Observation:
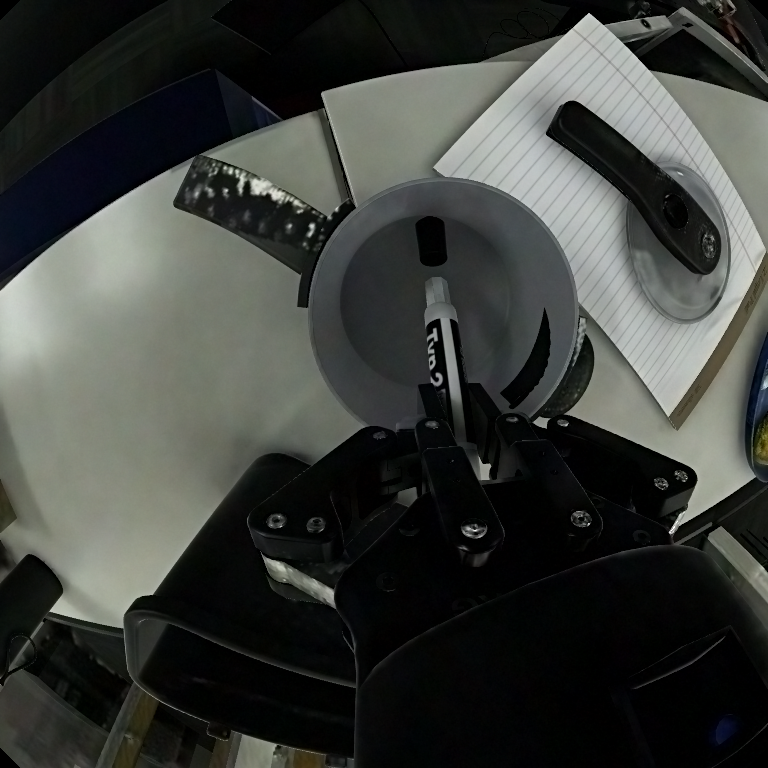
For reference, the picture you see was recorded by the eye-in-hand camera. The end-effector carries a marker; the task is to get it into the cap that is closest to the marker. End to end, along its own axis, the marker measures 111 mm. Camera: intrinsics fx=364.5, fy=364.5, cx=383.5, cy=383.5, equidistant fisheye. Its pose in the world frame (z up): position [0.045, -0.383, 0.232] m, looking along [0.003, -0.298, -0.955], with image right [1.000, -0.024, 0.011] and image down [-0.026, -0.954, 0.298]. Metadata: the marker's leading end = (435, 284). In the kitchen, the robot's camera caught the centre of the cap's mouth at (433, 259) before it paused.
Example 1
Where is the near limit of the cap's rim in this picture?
(433, 252)
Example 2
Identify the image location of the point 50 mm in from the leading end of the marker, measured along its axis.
(446, 360)
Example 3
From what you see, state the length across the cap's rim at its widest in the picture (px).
23 px
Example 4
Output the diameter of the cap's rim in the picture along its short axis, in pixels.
13 px
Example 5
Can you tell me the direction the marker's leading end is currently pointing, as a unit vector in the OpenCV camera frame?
[-0.03, -0.88, 0.46]
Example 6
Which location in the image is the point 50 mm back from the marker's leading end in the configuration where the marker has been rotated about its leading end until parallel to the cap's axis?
(443, 370)
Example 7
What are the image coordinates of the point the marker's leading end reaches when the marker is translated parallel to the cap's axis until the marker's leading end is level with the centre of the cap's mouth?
(433, 263)
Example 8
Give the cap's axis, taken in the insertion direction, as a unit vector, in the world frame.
[0.00, 0.85, -0.53]
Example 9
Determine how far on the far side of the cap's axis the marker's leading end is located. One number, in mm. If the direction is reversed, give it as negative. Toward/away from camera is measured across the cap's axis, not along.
3.7
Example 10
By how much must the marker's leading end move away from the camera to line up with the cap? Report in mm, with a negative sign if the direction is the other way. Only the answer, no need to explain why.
-3.7
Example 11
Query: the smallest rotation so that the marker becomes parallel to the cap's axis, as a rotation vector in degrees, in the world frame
[13, 0, 0]
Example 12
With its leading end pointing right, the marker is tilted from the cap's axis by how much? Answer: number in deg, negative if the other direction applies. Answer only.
-2.3
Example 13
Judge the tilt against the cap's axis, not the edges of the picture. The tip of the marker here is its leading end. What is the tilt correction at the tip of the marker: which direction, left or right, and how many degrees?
Right, 2.3°
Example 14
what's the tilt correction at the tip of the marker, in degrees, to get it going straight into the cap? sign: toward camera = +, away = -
+12.6°
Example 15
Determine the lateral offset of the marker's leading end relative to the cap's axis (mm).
3.8 mm
